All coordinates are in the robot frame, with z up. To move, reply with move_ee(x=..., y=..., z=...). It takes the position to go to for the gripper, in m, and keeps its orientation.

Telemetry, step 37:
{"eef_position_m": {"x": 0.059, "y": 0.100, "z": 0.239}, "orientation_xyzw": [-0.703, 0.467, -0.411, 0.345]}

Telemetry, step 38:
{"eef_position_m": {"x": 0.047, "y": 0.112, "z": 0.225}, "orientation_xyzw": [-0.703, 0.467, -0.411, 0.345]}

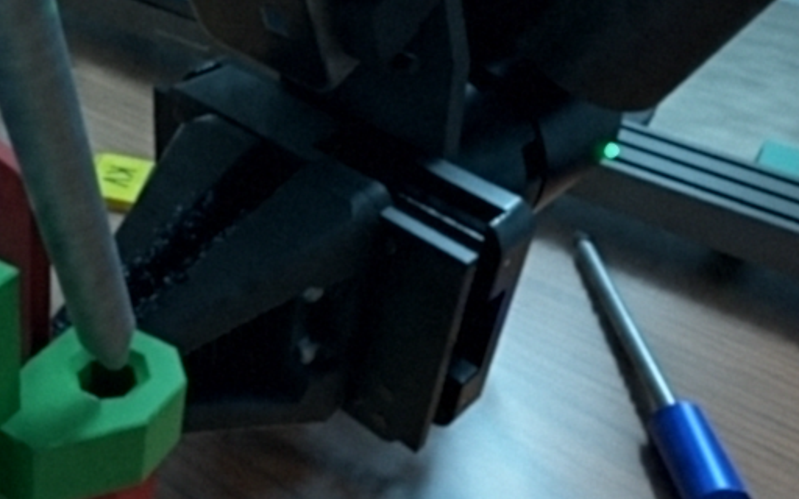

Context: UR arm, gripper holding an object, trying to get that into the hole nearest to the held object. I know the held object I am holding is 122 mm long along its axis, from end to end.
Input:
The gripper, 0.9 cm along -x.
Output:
move_ee(x=0.038, y=0.112, z=0.225)

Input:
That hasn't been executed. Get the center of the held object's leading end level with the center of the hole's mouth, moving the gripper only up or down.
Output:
move_ee(x=0.047, y=0.112, z=0.221)

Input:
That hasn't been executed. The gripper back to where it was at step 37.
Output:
move_ee(x=0.059, y=0.100, z=0.239)

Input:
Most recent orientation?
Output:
[-0.703, 0.467, -0.411, 0.345]
